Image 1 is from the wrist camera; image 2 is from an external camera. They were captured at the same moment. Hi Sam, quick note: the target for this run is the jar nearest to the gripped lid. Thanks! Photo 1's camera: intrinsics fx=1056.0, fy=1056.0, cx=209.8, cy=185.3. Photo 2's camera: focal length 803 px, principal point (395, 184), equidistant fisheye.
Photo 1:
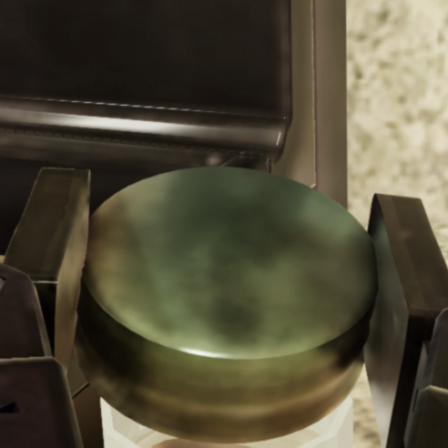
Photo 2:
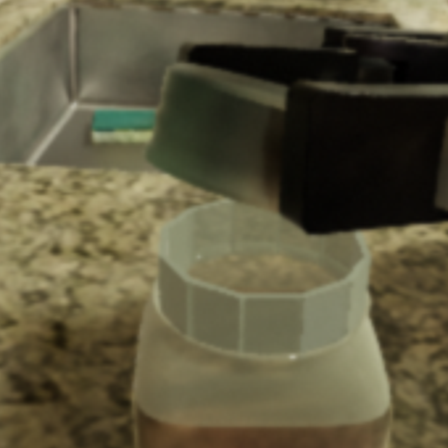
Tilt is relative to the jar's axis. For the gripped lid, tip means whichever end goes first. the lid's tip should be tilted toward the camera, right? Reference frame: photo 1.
yes
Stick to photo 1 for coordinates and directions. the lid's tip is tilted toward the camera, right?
no
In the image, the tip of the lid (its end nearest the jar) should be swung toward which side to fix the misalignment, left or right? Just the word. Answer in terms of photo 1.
right
